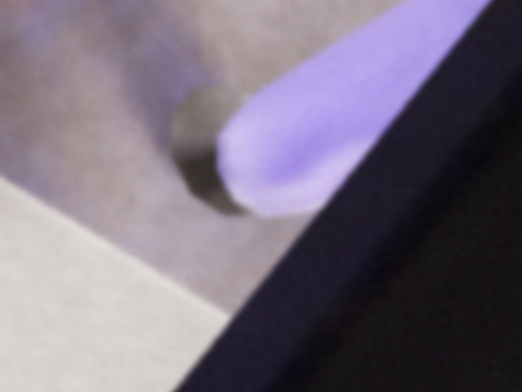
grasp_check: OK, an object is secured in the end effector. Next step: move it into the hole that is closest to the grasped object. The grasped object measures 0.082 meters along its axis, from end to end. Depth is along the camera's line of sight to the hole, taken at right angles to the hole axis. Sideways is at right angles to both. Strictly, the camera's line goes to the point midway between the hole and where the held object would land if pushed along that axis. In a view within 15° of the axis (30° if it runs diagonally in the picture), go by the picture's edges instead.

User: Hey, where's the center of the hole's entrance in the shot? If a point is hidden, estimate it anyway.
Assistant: (232, 151)
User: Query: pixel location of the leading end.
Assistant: (256, 167)
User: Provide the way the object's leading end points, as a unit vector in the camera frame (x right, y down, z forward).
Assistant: [-0.67, 0.32, 0.67]
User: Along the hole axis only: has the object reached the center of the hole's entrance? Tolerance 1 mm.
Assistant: No
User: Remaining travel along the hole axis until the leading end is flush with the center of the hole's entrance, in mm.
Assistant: 3.4 mm
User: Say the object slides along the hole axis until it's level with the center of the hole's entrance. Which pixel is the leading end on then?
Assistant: (219, 187)
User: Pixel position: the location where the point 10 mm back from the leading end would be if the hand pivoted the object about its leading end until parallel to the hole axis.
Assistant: (373, 101)
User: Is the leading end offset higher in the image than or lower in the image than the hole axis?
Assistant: Lower
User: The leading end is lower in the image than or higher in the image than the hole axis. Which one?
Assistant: Lower
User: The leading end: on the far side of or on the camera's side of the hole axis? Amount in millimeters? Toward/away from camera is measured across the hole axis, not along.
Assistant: Camera's side, 2.1 mm
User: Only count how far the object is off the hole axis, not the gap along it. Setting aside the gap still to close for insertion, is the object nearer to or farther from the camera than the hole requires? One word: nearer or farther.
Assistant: nearer
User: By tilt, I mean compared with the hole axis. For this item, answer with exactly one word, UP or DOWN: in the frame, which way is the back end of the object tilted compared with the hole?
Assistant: DOWN
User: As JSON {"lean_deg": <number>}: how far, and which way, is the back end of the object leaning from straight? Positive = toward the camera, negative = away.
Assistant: {"lean_deg": 4}
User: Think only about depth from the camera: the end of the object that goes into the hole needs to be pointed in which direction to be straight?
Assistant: Toward the camera
